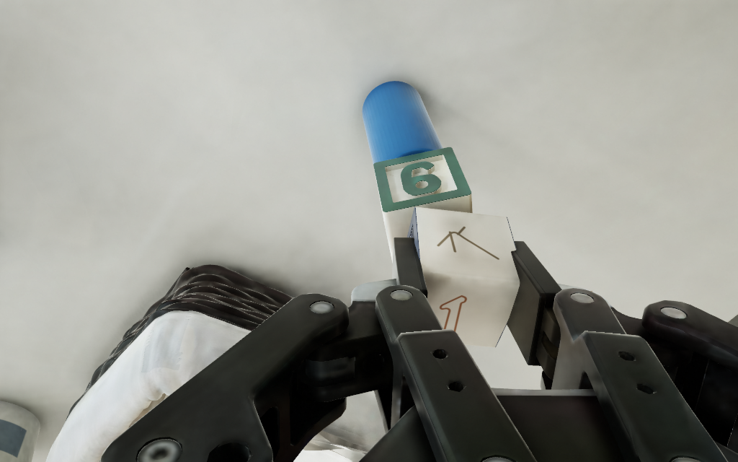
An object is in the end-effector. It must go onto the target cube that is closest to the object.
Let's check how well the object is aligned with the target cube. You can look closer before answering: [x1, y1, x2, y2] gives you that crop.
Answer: [330, 150, 540, 360]
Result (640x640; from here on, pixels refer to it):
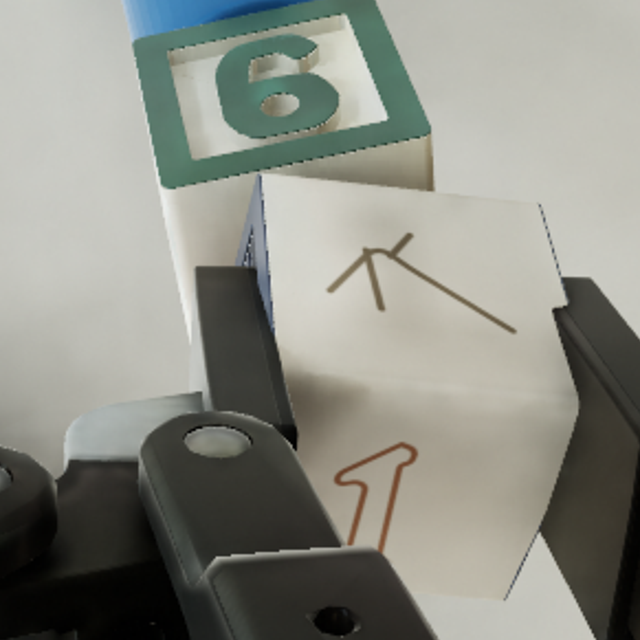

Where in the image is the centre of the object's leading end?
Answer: [366, 288]

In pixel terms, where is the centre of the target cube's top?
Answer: [310, 266]

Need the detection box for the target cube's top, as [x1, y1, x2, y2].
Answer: [160, 133, 445, 385]

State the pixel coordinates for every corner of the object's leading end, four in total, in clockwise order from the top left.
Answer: [258, 167], [540, 198], [461, 394], [207, 370]

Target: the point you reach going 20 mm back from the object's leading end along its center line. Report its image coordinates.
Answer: [389, 420]

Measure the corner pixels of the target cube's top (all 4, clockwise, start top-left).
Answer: [160, 190], [435, 133], [445, 335], [198, 385]

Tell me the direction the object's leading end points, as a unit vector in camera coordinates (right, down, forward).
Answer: [0.00, -0.65, 0.76]

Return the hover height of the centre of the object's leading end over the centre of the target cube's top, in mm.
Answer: 3.6

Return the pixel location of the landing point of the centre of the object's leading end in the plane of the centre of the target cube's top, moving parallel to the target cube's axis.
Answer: [358, 267]

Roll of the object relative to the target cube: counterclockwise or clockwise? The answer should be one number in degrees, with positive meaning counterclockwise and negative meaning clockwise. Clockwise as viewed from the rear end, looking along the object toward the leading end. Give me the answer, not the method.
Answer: -18

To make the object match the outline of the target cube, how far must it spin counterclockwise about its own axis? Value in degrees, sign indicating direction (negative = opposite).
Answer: 18

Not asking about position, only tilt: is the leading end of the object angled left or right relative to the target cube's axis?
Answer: Right

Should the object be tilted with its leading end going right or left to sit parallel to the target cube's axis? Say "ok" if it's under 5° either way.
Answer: Left

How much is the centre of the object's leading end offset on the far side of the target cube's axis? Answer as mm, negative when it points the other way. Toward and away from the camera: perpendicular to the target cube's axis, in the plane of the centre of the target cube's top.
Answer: 2.4

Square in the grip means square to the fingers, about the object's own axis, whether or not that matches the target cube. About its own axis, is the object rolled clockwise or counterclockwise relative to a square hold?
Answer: Clockwise
